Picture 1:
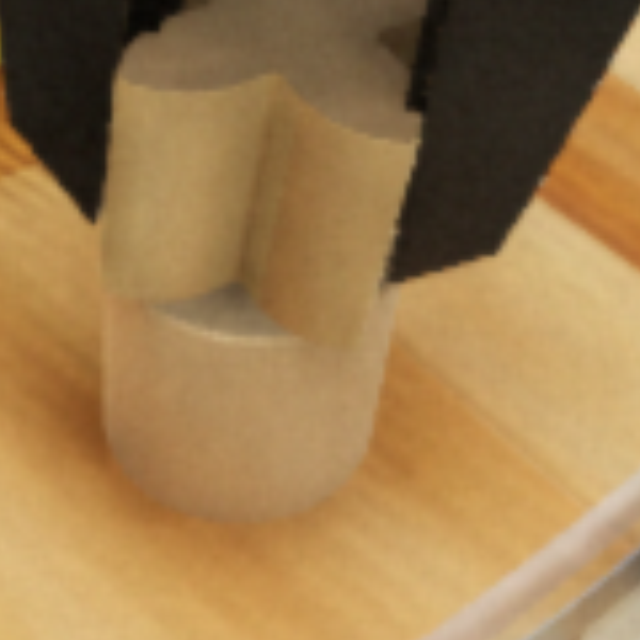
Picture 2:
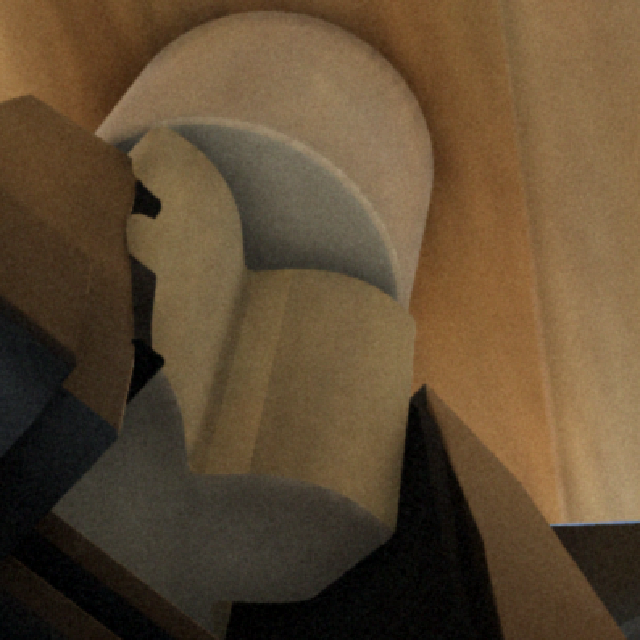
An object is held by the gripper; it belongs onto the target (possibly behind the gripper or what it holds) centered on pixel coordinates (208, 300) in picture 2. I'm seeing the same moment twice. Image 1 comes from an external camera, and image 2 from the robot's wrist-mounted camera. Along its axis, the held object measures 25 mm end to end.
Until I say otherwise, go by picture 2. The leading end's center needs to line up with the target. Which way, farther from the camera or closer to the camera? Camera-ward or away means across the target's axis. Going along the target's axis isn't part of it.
closer
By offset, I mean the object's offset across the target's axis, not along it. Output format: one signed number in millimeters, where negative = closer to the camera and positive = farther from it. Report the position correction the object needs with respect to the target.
-1.9
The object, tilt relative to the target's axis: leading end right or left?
left
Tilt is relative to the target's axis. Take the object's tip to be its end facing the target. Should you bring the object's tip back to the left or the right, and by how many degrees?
The right, 4°
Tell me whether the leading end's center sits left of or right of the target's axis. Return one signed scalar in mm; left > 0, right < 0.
0.4
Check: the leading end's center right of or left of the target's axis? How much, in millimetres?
0.4 mm left
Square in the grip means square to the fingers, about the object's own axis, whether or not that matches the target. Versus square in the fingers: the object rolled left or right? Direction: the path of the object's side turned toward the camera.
left
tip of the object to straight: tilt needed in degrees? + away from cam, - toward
+3°
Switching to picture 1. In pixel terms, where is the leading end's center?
(254, 228)
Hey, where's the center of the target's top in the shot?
(256, 228)
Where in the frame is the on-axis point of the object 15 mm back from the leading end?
(276, 111)
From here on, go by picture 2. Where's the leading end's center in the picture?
(189, 328)
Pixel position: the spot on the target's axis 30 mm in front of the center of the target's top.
(109, 517)
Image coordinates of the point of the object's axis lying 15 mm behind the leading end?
(153, 442)
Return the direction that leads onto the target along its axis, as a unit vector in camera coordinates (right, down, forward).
[0.28, -0.42, 0.87]
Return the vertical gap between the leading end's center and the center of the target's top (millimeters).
1.8
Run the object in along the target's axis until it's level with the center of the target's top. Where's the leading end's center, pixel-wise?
(194, 318)
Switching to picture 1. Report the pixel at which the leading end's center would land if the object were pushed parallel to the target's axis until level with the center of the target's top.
(253, 242)
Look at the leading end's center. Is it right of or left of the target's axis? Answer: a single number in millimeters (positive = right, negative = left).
-0.2
